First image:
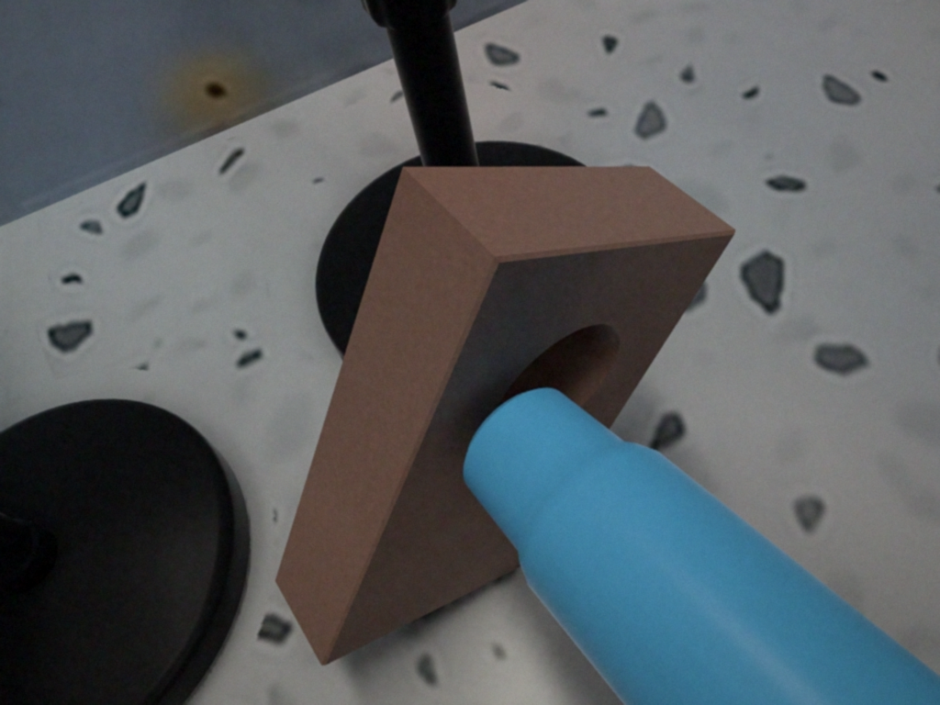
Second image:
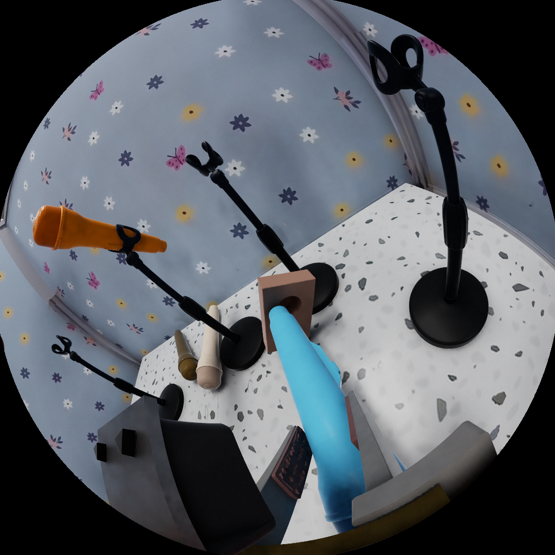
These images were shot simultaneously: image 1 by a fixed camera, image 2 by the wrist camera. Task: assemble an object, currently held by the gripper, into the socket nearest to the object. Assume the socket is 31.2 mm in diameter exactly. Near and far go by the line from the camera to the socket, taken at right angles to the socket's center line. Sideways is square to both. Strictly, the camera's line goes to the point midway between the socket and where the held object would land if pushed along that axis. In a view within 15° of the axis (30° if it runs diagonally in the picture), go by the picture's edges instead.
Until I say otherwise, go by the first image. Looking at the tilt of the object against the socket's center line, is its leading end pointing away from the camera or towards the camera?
away

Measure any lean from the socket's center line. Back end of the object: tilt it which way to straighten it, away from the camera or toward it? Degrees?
Away from the camera, 7°

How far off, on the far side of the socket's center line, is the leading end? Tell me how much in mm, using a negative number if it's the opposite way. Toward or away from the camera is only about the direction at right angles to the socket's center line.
-11

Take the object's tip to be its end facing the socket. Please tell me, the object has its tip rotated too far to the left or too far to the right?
Too far to the left.

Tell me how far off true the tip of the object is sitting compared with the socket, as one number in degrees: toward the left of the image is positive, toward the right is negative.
4°

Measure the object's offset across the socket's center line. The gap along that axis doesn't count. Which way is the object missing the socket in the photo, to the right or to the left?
It's missing it to the left.

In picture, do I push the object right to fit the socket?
Yes
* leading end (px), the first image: (511, 436)
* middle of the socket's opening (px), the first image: (557, 388)
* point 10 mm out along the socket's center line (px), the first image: (591, 424)
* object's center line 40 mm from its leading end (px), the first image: (687, 611)
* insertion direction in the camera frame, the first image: [-0.58, -0.64, 0.50]
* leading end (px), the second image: (278, 313)
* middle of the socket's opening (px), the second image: (289, 306)
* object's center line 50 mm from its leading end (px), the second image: (290, 340)
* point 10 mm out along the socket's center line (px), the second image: (292, 311)
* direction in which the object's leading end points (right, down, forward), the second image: [-0.24, -0.35, 0.90]
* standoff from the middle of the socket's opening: 6 mm
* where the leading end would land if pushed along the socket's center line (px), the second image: (276, 310)
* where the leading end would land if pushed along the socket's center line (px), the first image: (491, 413)
